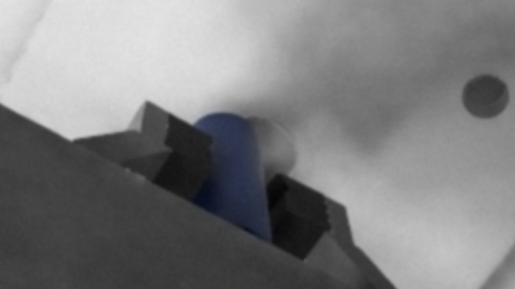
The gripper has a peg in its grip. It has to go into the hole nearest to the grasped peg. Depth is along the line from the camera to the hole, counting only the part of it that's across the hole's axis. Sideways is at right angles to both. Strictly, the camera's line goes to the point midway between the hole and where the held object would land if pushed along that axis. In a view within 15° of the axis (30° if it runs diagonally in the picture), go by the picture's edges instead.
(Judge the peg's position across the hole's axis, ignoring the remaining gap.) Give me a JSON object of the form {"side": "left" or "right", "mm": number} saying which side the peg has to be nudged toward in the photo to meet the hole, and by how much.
{"side": "right", "mm": 7}
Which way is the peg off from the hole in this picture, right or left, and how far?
Left, 7 mm
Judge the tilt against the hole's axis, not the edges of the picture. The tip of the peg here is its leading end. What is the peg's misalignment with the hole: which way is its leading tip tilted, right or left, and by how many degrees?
Left, 13 degrees
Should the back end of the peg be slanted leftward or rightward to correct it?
It should be slanted leftward.
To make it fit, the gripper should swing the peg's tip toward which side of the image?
Right
